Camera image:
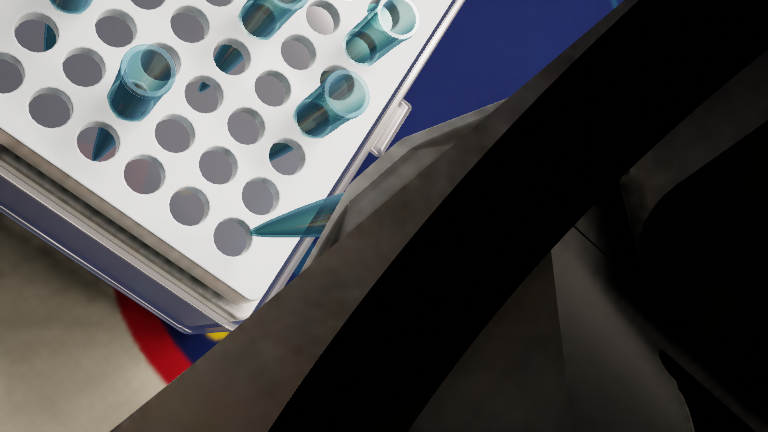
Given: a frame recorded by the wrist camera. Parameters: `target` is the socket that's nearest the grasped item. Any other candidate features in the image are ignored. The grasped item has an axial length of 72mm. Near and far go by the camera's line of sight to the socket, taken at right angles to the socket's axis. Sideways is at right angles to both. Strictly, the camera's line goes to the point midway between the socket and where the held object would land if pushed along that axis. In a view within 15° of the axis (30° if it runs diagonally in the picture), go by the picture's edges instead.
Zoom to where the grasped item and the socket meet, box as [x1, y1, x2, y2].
[180, 170, 320, 310]
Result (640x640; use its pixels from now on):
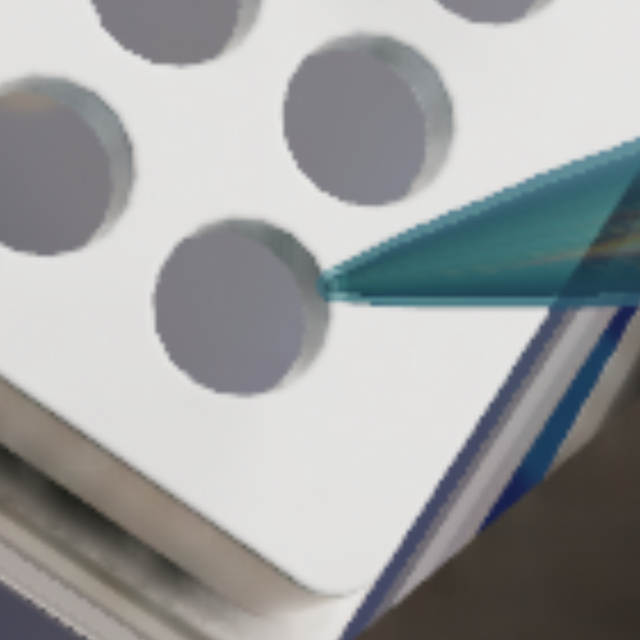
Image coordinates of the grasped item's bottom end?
(332, 285)
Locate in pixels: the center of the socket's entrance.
(242, 306)
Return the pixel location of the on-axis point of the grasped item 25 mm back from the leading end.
(566, 238)
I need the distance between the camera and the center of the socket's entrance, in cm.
18.5 cm
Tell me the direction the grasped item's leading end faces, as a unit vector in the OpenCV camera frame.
[-0.48, 0.09, 0.87]
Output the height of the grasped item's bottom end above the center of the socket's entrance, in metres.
0.005 m
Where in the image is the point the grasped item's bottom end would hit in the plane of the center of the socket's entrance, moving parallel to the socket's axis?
(301, 301)
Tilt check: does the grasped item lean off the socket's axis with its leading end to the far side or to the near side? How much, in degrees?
near side, 2°
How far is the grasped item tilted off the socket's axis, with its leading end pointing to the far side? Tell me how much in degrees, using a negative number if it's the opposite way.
-2
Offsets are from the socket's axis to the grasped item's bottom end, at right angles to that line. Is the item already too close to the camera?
No
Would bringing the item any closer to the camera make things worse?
No
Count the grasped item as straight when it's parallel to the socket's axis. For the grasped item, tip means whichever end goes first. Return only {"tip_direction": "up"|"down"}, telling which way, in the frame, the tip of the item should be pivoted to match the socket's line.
{"tip_direction": "down"}
